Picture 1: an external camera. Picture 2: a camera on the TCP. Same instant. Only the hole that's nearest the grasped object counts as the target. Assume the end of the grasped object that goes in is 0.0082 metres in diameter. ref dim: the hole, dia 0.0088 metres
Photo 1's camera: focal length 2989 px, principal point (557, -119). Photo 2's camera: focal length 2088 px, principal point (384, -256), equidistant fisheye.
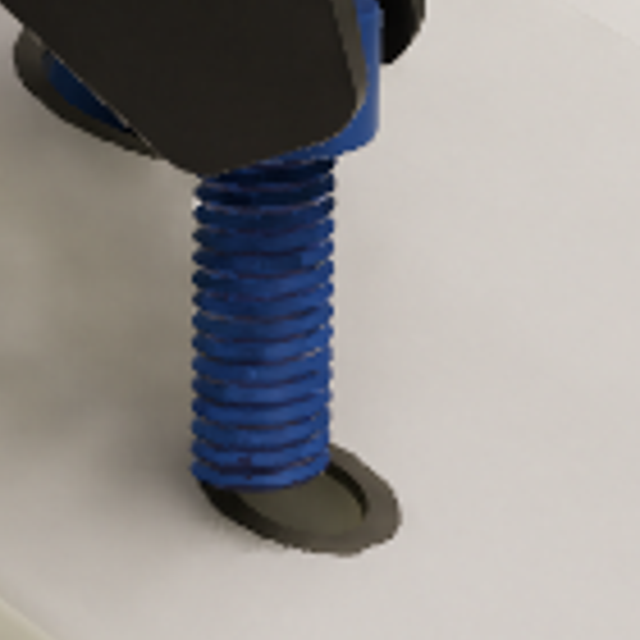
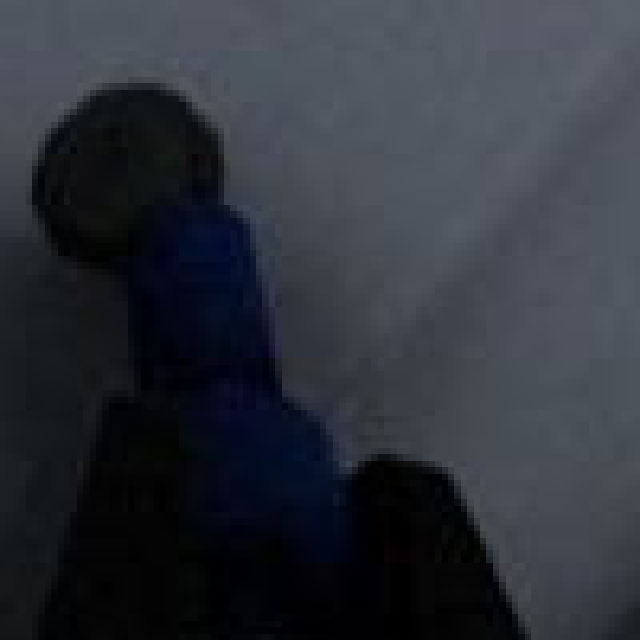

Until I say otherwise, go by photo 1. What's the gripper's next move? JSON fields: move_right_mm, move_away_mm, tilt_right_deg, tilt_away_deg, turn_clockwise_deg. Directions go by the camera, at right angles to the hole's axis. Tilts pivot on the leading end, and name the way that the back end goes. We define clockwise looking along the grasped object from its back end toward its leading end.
{"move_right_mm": 2.5, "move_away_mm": 3.7, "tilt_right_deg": 19, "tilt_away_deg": -9, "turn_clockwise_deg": 0}
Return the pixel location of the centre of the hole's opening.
(298, 488)
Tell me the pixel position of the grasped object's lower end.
(260, 468)
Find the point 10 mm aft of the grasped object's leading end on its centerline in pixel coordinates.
(263, 304)
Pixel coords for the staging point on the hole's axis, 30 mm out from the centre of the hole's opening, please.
(464, 56)
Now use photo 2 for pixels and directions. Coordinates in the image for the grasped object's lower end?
(186, 243)
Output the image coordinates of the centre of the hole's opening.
(129, 182)
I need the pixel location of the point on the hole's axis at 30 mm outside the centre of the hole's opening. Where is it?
(318, 388)
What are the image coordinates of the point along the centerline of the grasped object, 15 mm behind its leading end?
(210, 406)
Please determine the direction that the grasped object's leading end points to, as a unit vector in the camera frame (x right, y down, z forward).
[-0.17, -0.42, 0.89]
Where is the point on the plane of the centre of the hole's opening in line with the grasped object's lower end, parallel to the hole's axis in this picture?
(172, 228)
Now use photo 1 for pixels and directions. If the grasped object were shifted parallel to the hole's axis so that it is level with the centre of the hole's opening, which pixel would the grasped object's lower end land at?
(246, 505)
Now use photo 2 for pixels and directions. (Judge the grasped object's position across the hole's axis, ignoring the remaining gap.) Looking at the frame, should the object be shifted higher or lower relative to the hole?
Higher
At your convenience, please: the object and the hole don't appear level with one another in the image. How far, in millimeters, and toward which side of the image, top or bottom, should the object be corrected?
Toward the top, 3.6 mm
